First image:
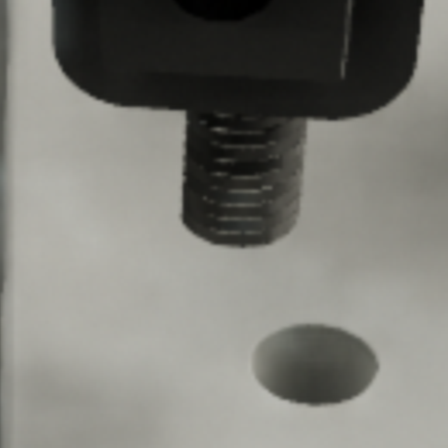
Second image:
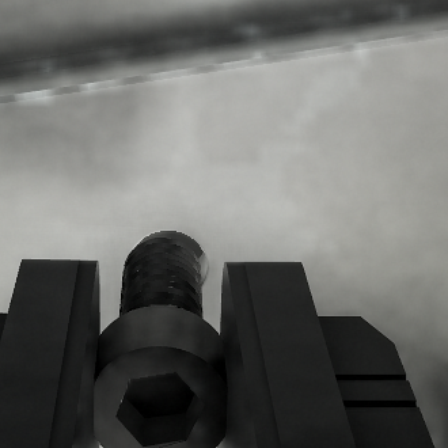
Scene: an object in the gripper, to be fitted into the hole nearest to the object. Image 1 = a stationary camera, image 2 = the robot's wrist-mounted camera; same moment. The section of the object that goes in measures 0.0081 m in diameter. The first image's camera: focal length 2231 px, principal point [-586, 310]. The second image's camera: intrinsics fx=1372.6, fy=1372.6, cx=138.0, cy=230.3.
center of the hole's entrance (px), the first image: [313, 363]
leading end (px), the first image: [239, 218]
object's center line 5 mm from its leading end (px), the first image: [243, 164]
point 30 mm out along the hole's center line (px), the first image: [335, 44]
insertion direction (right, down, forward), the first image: [0.21, 0.74, 0.64]
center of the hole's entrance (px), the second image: [168, 267]
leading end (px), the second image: [161, 272]
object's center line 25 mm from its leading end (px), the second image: [159, 391]
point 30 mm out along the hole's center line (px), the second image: [159, 393]
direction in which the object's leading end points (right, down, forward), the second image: [0.02, -0.39, 0.92]
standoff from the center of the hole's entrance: 14 mm
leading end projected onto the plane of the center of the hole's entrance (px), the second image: [166, 221]
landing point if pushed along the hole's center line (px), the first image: [234, 358]
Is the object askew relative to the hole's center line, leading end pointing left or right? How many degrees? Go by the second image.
left, 1°
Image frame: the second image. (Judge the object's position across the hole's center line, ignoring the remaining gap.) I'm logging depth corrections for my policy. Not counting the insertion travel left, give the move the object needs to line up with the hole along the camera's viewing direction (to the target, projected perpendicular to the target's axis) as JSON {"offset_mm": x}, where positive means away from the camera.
{"offset_mm": 6}
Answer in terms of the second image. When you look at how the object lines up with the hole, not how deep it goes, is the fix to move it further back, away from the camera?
Yes
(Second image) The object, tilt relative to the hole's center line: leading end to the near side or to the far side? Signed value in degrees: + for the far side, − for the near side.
-1
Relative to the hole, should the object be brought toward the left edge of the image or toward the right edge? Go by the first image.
It should be brought toward the right edge.
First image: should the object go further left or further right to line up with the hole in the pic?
further right
